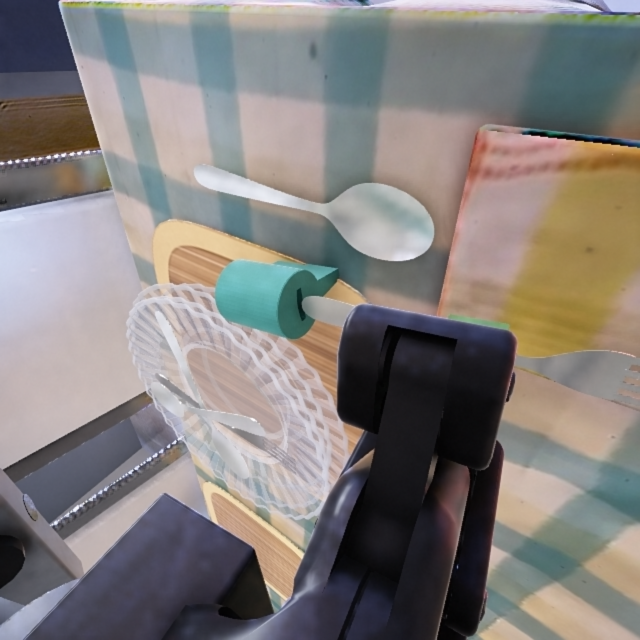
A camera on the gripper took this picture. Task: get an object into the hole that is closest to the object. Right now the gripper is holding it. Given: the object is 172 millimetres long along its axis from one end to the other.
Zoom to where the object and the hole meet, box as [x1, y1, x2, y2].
[270, 240, 370, 340]
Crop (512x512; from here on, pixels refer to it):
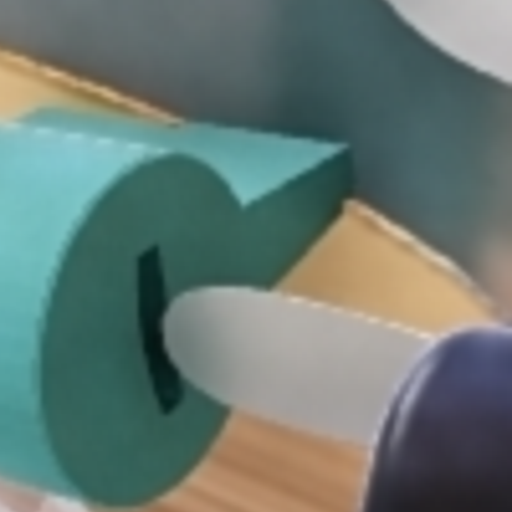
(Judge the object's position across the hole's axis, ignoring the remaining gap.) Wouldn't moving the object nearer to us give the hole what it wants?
No
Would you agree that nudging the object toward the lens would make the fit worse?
Yes
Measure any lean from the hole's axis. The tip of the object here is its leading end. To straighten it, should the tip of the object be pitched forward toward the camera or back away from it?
The tip should be pitched back away from the camera.
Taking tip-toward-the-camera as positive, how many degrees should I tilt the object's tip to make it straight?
-5 degrees
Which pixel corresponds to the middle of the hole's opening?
(157, 334)
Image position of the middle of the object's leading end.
(164, 334)
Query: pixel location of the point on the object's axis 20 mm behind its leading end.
(336, 373)
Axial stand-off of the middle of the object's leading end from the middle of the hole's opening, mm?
3.0 mm
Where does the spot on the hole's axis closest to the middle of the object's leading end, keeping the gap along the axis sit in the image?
(180, 339)
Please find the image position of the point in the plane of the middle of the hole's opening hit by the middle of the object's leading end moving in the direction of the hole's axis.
(141, 328)
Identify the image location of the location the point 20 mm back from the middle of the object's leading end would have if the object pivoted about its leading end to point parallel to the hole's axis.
(328, 371)
